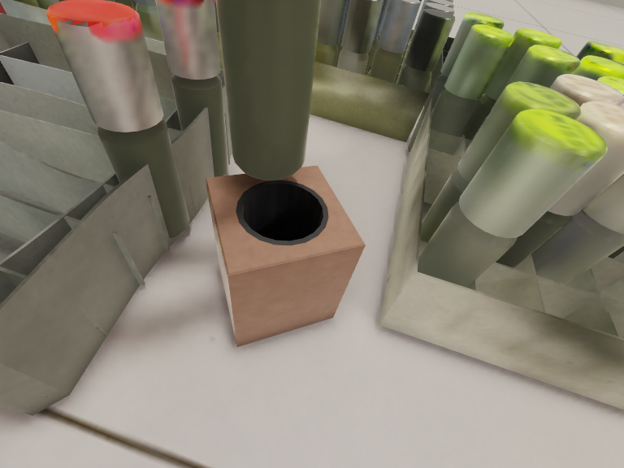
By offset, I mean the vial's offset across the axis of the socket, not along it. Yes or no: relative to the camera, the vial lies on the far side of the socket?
Yes
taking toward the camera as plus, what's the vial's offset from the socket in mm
-10 mm
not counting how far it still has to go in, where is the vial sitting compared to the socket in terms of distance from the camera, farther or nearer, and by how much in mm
farther, 10 mm
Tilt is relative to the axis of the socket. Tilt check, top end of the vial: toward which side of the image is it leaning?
Left
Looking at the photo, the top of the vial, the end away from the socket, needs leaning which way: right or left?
right
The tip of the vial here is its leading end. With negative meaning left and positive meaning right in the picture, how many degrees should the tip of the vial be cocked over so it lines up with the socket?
-2°
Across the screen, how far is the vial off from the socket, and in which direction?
5 mm to the left
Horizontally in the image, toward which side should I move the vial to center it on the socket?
The right.
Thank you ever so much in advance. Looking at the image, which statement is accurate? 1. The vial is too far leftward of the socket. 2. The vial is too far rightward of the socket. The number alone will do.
1
